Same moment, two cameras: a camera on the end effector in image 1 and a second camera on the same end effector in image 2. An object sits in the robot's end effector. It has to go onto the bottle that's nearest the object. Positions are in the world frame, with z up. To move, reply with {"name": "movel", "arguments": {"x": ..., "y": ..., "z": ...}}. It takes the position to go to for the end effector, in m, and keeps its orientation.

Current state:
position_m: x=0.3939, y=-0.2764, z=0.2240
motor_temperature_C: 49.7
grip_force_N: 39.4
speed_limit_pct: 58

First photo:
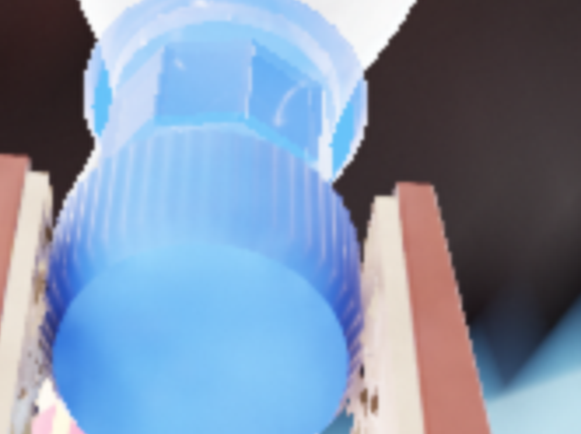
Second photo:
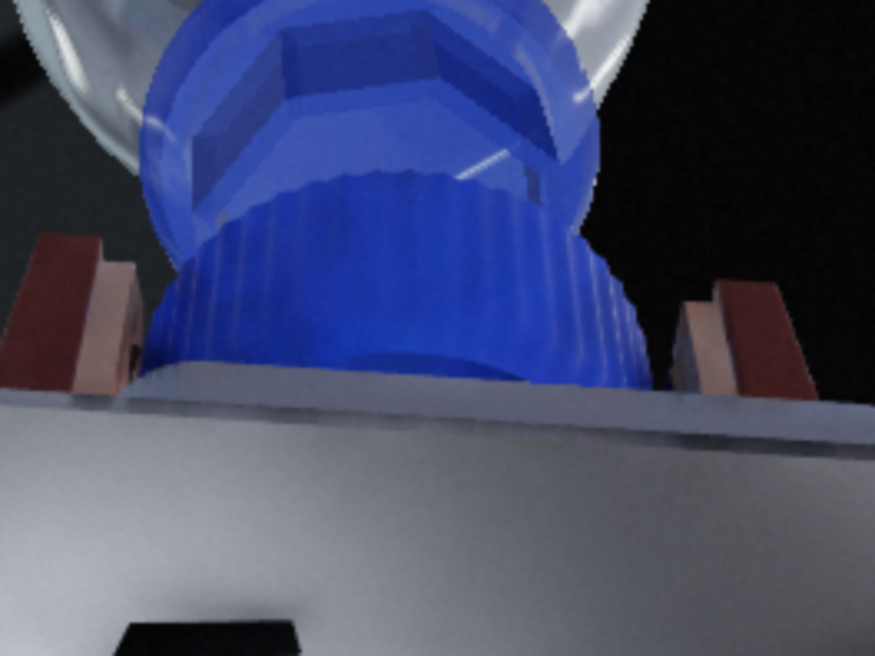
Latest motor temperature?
49.7 C
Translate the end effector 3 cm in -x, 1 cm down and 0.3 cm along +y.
{"name": "movel", "arguments": {"x": 0.3639, "y": -0.2734, "z": 0.2140}}
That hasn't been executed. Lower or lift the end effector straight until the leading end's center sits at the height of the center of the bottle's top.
{"name": "movel", "arguments": {"x": 0.3939, "y": -0.2764, "z": 0.2120}}
